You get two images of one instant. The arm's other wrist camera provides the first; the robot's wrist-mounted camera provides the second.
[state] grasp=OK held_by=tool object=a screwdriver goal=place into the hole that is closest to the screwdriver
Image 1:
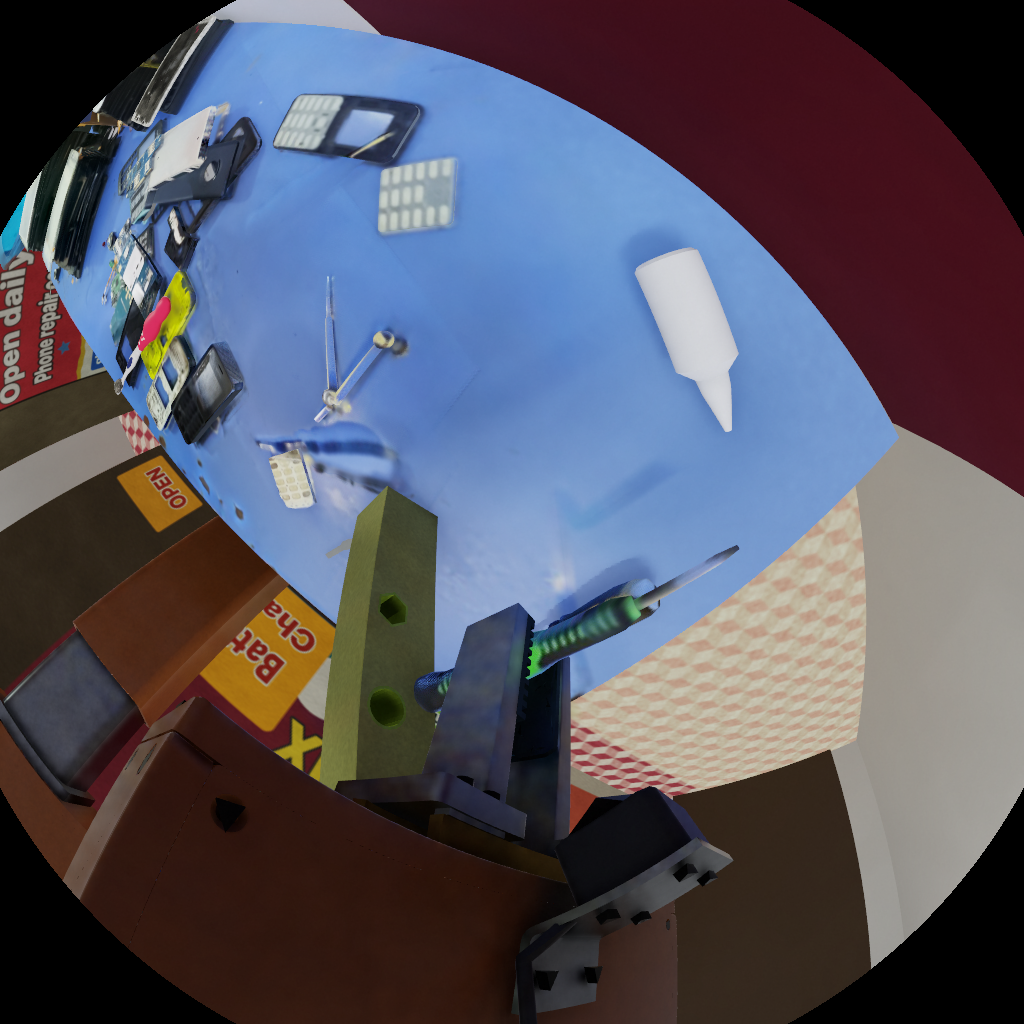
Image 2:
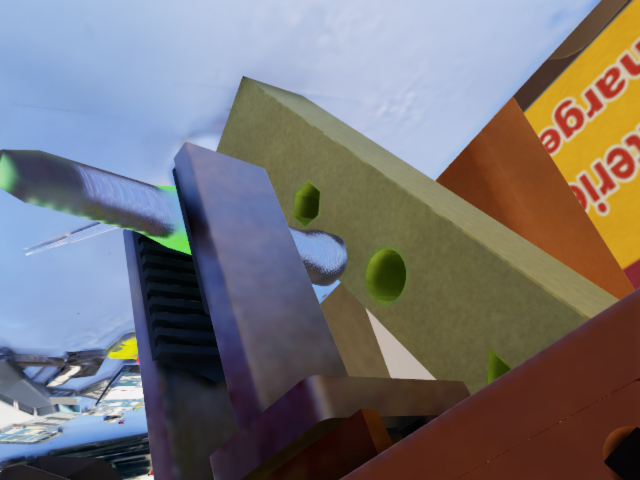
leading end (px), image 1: [423, 696]
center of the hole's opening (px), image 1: [387, 707]
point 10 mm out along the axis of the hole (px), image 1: [399, 703]
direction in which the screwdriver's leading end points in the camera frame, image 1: [-0.81, 0.50, 0.32]
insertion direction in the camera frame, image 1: [-0.74, 0.52, 0.44]
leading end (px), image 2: [334, 262]
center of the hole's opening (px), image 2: [385, 275]
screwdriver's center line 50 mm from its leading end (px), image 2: [187, 220]
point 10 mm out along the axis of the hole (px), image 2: [363, 274]
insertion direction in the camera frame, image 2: [0.76, 0.09, 0.64]
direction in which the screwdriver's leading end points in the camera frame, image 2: [0.74, 0.23, 0.63]
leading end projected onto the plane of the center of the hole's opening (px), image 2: [387, 267]
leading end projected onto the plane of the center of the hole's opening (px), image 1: [392, 707]

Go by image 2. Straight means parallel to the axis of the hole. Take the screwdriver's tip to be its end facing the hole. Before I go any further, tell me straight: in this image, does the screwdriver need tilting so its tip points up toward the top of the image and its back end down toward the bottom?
Yes

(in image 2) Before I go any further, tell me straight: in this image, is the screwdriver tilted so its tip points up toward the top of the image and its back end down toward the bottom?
No

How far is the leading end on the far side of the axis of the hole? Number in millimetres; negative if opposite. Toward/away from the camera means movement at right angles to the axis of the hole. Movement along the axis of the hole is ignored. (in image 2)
-0.7

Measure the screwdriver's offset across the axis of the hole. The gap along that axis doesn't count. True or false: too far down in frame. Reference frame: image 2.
False
